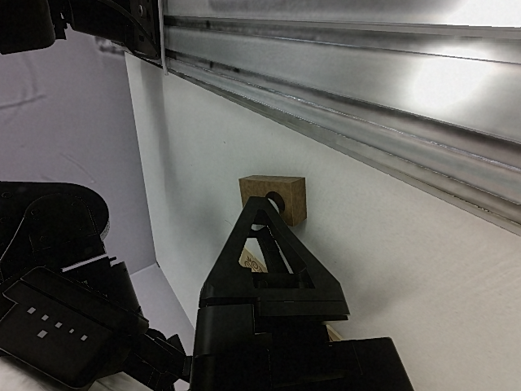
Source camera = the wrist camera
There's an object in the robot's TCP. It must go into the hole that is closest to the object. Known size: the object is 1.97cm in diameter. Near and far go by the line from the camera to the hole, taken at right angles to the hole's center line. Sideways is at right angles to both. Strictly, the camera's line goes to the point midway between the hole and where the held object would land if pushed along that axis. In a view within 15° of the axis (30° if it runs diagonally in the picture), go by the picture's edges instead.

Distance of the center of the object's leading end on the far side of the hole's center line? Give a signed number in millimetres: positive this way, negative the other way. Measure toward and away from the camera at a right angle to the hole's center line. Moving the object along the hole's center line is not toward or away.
+4
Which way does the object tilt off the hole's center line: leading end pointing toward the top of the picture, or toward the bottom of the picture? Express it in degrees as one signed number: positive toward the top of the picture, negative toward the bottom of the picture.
+2
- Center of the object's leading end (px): (270, 209)
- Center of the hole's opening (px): (274, 203)
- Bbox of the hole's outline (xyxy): [264, 191, 284, 215]
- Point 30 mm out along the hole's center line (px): (247, 216)
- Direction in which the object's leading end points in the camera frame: [0.75, -0.34, 0.57]
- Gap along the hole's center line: 2 mm
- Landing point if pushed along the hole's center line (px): (272, 208)
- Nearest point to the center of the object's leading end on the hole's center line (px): (272, 204)
